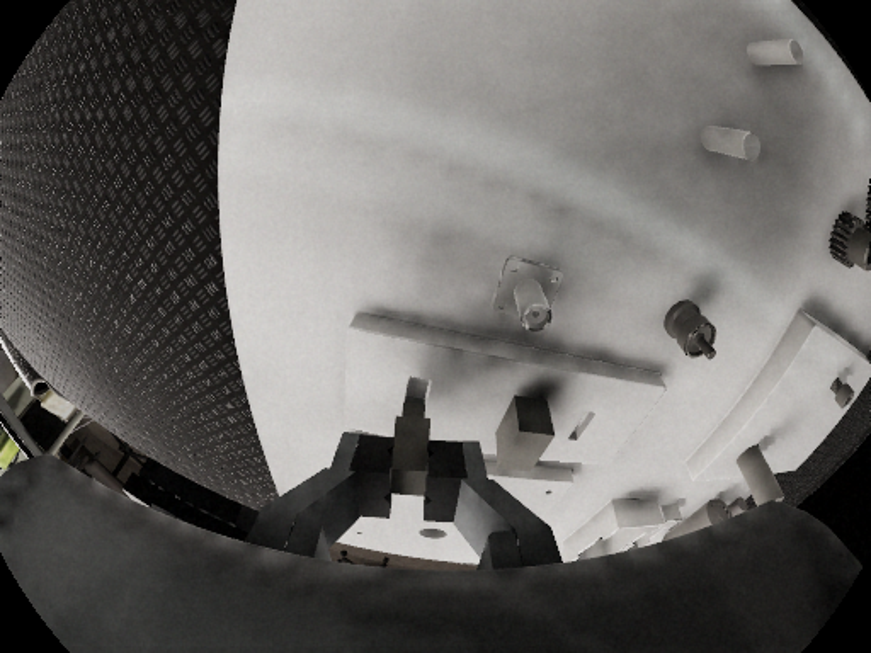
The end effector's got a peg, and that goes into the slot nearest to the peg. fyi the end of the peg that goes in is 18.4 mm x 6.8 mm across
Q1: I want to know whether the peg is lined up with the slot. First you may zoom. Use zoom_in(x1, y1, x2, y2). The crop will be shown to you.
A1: zoom_in(330, 350, 530, 550)
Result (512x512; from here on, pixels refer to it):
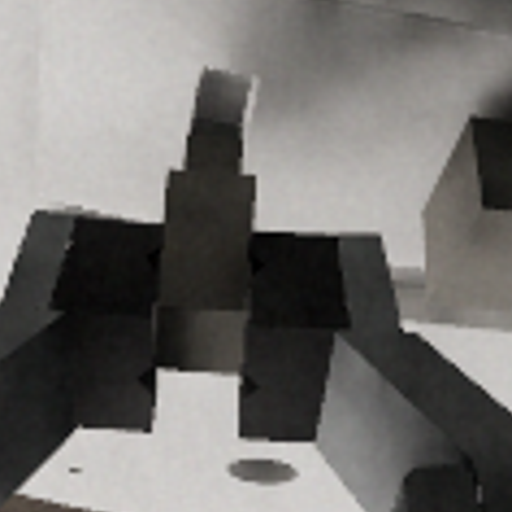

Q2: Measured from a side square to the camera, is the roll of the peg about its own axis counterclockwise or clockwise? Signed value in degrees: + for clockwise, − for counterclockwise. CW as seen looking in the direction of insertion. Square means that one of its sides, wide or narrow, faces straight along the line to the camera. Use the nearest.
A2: -0.6

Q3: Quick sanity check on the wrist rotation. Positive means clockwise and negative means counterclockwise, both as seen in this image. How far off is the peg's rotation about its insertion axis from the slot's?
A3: -6.4°

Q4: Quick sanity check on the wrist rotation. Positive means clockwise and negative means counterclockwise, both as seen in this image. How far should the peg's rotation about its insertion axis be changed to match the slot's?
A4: 6.4°

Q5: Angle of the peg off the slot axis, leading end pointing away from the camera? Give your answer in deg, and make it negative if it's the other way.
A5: 14.4

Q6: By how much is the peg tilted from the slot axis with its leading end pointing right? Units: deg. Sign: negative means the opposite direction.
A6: -2.7

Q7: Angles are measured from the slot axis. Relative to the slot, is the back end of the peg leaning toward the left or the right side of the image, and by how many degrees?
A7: Toward the right side, 2.7 degrees
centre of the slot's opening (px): (219, 125)
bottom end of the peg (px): (211, 197)
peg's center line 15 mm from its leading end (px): (204, 275)
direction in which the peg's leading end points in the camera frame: [-0.01, -0.33, 0.94]
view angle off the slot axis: 45.9°
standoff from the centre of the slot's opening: 11.3 mm
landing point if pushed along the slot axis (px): (221, 134)
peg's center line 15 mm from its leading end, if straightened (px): (195, 295)
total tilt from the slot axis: 14.7°
